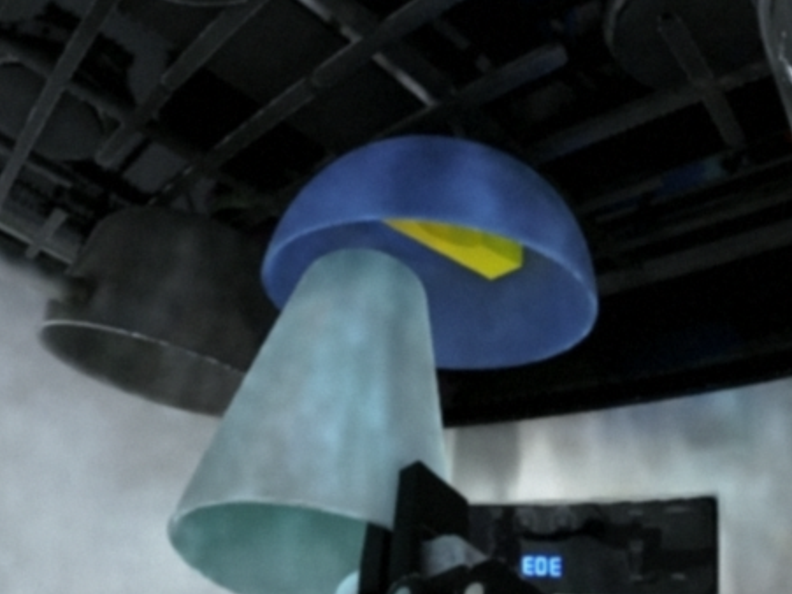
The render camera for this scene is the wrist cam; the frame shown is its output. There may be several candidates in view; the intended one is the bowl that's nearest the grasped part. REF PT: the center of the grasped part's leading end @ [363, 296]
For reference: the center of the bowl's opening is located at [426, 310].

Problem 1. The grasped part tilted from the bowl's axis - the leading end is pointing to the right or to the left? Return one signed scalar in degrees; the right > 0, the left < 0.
-1

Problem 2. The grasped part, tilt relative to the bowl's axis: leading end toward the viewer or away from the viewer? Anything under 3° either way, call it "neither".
away

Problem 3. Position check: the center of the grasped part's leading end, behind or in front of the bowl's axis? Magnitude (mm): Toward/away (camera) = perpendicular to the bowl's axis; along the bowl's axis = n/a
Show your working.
Leading end at [363, 296], bowl at [426, 310]
Gap along the axis ≈ 13.8 mm
Pushed straight in, it lands at [368, 269]
Its miss has a component of 32.4 px toward the viewer
Scale that way ≈ 0.92 px/mm
Offset = 32.4 / 0.92 = 35.2 mm
Answer: in front, 35.2 mm

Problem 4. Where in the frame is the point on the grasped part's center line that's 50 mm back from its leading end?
[345, 382]

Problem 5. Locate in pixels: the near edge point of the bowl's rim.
[449, 224]

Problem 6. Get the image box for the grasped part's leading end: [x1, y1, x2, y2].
[302, 246, 424, 340]

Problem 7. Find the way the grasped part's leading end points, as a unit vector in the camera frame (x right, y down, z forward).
[0.08, -0.61, 0.79]

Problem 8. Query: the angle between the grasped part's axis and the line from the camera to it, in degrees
42°

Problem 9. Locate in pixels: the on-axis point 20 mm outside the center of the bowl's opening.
[421, 347]
